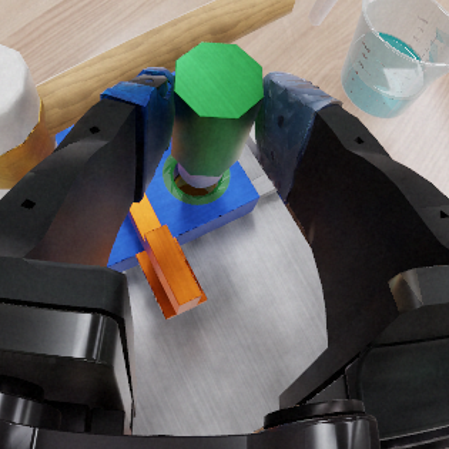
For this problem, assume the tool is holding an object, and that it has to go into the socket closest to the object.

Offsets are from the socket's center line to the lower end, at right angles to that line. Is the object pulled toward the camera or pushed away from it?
pulled

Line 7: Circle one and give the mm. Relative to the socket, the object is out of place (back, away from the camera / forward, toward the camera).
Forward, toward the camera, 3 mm

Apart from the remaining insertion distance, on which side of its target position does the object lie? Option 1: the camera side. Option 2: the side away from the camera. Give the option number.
1

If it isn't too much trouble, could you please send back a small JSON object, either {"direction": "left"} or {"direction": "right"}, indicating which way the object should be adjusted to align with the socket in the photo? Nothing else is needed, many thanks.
{"direction": "left"}

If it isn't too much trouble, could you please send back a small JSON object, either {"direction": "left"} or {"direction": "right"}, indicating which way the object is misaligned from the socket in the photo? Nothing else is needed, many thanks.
{"direction": "right"}

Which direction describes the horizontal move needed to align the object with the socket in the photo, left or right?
Left

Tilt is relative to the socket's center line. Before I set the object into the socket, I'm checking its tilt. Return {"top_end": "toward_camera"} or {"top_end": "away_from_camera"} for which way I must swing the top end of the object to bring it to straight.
{"top_end": "away_from_camera"}

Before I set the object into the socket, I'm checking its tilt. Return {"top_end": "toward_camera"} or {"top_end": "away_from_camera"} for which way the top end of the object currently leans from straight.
{"top_end": "toward_camera"}

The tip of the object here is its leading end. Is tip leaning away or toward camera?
away
